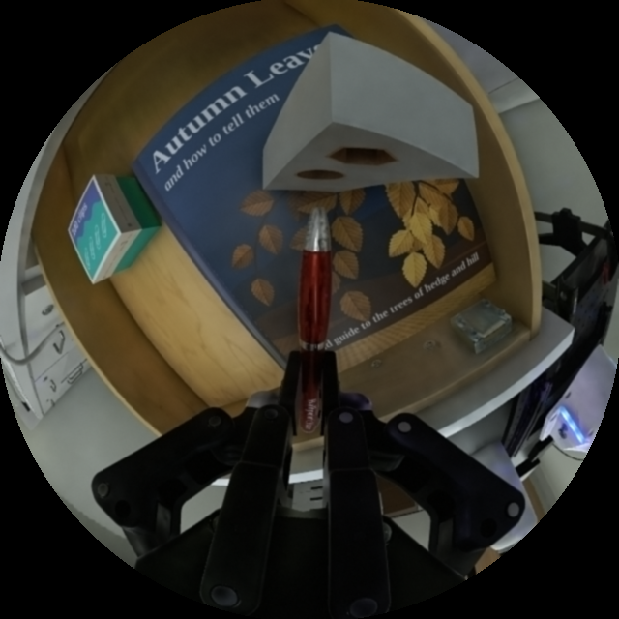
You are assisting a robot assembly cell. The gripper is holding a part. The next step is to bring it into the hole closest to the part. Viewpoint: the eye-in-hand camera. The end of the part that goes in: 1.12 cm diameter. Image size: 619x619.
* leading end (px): (318, 206)
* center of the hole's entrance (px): (320, 175)
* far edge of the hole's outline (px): (320, 179)
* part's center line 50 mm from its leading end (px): (313, 330)
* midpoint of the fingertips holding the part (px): (312, 366)
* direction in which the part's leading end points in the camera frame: [0.03, -0.88, -0.48]
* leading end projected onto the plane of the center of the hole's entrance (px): (319, 172)
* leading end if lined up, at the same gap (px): (319, 207)
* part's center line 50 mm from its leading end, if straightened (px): (316, 335)
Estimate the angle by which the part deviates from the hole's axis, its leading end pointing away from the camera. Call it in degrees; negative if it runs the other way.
-5
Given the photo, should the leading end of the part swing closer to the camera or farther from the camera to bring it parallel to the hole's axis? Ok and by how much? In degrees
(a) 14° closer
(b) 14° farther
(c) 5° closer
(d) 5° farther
d
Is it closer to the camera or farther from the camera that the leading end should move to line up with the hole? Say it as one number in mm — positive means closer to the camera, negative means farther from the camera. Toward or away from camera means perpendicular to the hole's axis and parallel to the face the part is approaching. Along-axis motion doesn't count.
-4.6
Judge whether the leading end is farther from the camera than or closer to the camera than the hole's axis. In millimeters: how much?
closer, 4.6 mm
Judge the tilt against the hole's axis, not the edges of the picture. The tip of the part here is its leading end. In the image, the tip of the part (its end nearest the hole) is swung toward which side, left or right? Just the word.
right
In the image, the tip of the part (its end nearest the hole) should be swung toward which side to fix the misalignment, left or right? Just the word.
left
